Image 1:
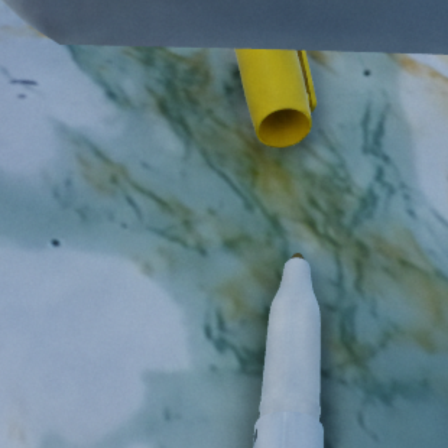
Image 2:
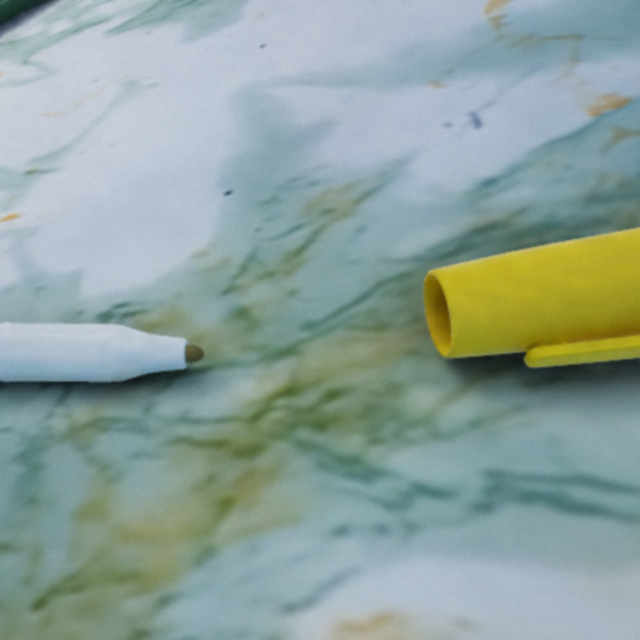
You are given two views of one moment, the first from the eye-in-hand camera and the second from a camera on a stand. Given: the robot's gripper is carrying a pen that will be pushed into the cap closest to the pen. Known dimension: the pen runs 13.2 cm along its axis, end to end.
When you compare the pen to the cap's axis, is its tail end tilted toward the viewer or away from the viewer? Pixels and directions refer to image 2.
Away
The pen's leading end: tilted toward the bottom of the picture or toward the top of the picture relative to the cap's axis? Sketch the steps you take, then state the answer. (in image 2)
Leading end at (204, 353)
20 mm back along its center line: (66, 352)
If it were straight, that would be at (61, 376)
The difference has a component of 22.7 px toward the top of the picture
At about 6.95 px/mm, that's 22.7 / 6.95 = 3.3 mm
Its tail end leans asin(3.3 / 20) = 9° that way, so its leading end points toward the bottom of the picture
Answer: Down
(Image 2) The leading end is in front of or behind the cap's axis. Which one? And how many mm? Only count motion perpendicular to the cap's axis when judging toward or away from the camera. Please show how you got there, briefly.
Image 2: leading end at (204, 353), cap at (437, 314)
Image 1: leading end at (297, 253), cap at (284, 128)
Let g be the gap along the axis, d the offset away from image 2's camera, and s the offset downward in image 2
s ≈ 0.3 mm
In image 2 it looks 27.3 mm out along the axis: 0.97 g + 0.25 d = 27.3
In image 1 it looks -2.6 mm across the axis (right is positive): -0.87 d + 0.48 s = -2.6
Solving: g = 27.3 mm, d = 3.2 mm
Answer: Behind, 3.2 mm
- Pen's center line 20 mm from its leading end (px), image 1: (292, 353)
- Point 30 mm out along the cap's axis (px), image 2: (182, 354)
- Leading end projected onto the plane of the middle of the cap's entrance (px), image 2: (430, 318)
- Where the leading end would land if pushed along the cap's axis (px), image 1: (272, 138)
